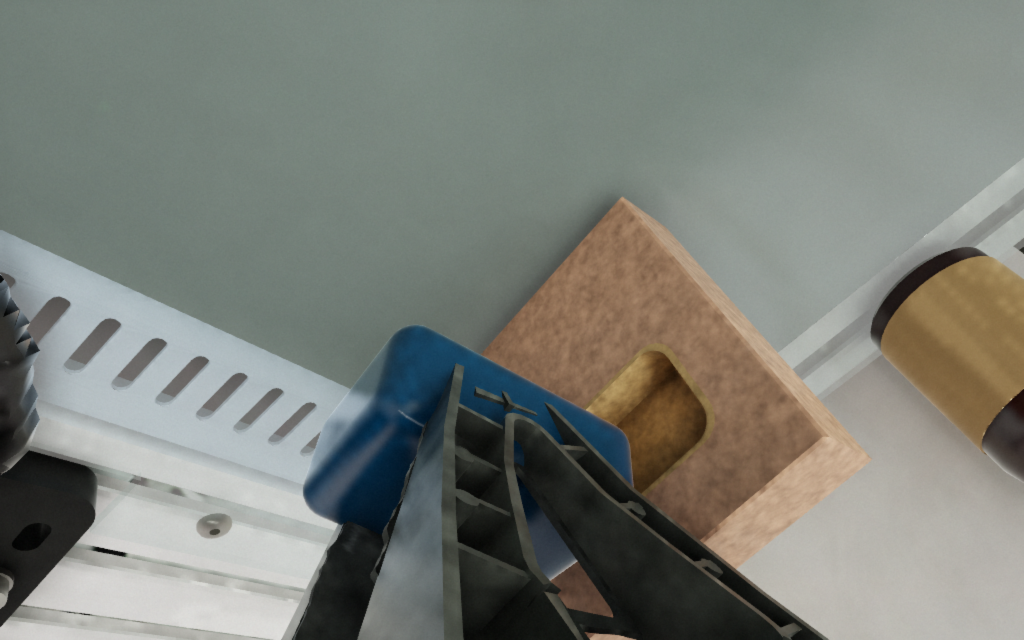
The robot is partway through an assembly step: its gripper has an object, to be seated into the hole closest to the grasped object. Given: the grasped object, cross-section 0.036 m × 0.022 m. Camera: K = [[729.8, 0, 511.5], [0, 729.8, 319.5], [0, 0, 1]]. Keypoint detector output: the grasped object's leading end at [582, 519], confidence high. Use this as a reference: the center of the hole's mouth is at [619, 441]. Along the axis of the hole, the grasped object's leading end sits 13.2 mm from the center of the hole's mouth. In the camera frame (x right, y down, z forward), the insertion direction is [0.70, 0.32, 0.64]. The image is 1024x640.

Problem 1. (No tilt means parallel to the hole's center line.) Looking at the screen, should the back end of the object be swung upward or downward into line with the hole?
downward
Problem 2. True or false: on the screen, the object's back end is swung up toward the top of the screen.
True
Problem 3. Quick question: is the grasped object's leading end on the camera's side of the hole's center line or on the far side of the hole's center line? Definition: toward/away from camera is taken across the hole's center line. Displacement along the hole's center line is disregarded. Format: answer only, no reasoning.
camera's side
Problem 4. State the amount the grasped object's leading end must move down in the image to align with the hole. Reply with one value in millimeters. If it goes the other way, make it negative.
-16.9
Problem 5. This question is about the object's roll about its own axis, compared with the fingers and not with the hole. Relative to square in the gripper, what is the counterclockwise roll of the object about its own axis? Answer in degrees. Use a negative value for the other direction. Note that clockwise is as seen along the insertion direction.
-11
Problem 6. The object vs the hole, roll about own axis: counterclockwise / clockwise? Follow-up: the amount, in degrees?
clockwise, 12°
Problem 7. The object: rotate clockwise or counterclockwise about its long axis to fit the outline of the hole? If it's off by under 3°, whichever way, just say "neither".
counterclockwise
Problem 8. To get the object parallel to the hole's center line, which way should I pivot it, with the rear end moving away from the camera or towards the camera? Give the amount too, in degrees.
towards, 19°
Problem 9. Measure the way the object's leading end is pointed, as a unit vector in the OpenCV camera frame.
[0.83, 0.46, 0.32]
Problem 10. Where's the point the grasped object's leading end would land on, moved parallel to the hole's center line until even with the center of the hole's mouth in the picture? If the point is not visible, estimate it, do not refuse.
[623, 529]
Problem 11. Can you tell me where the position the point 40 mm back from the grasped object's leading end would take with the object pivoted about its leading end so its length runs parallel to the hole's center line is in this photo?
[417, 481]
